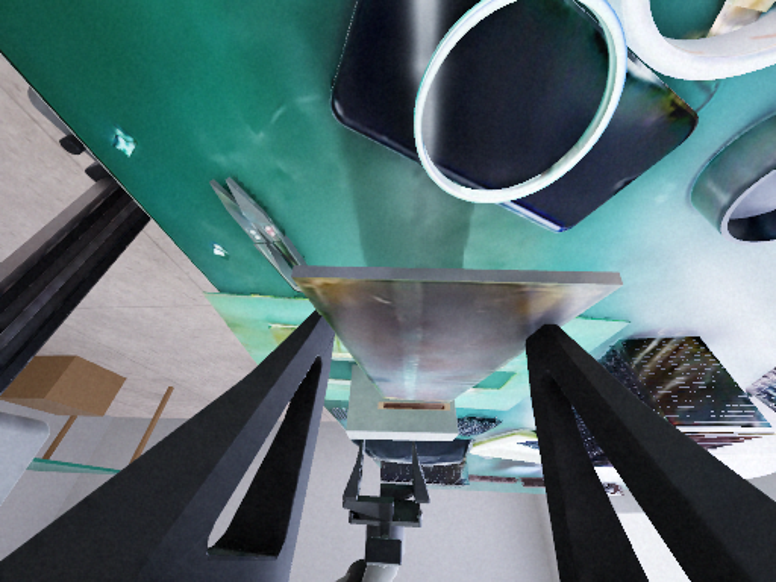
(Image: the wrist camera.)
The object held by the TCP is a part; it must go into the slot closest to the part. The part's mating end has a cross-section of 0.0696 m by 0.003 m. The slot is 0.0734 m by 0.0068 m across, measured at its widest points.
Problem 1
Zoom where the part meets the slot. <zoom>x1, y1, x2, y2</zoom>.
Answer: <zoom>270, 130, 580, 440</zoom>
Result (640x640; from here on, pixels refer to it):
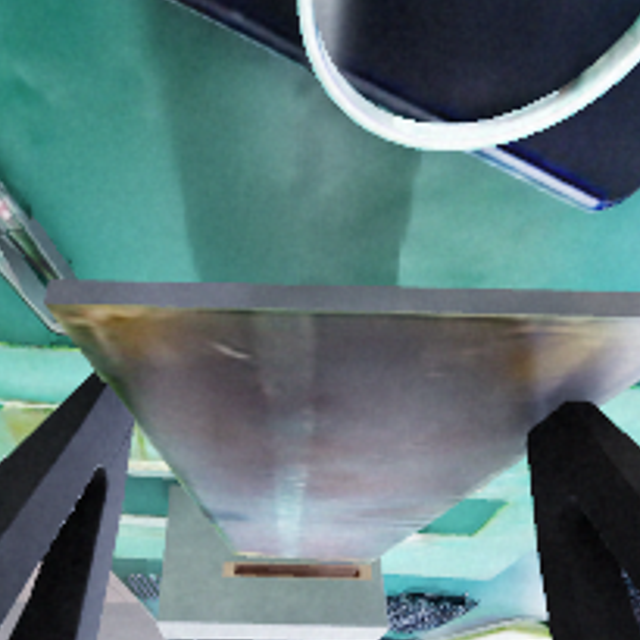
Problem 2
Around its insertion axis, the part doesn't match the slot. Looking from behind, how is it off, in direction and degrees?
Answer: Clockwise by 3°
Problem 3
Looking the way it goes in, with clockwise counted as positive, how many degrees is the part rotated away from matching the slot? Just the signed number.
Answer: +3
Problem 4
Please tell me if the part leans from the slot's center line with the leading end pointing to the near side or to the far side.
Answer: Far side
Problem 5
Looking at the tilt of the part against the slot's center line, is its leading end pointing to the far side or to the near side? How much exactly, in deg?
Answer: Far side, 12°
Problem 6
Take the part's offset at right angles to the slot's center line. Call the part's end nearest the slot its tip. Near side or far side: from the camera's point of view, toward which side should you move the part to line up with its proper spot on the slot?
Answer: Far side
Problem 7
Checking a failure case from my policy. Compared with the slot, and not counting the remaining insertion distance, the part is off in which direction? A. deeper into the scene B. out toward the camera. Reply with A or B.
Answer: B
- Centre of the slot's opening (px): (297,570)
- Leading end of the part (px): (301,555)
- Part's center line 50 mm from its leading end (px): (304,544)
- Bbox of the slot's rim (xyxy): [234, 563, 360, 578]
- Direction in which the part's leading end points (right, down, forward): [0.06, 0.44, 0.90]
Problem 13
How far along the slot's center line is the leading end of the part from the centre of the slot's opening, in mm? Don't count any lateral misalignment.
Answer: Hard to tell from this far: about 28 to 67 mm. A closer look would settle it.
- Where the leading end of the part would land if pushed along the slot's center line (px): (293,582)
